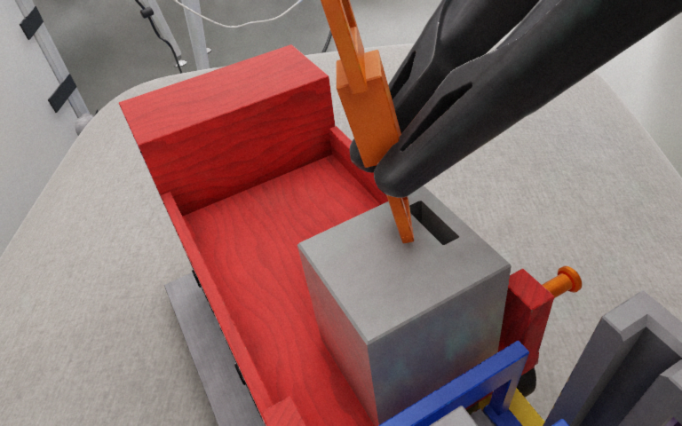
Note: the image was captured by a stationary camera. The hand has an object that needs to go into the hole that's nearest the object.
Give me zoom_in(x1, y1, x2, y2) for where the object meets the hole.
zoom_in(190, 0, 510, 320)
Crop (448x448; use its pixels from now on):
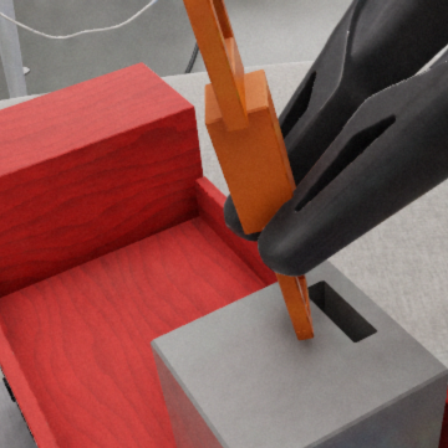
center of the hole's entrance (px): [338, 310]
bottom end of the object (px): [302, 309]
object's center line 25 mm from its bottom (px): [271, 211]
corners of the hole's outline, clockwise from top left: [301, 290], [323, 279], [378, 331], [354, 343]
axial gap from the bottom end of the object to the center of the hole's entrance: 2 mm
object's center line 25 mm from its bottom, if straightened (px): [297, 200]
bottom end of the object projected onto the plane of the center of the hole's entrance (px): [302, 315]

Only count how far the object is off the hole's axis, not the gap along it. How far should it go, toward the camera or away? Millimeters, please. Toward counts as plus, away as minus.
-1 mm

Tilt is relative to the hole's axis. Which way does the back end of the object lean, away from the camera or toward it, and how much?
Toward the camera, 5 degrees.

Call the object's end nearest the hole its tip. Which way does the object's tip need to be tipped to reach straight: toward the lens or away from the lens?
Toward the lens, by 5°.

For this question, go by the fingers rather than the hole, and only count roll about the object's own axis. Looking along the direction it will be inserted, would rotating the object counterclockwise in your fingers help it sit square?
Yes

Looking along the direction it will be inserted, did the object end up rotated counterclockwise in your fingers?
No

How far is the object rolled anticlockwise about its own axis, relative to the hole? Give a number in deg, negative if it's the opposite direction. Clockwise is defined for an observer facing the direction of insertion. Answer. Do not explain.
-29
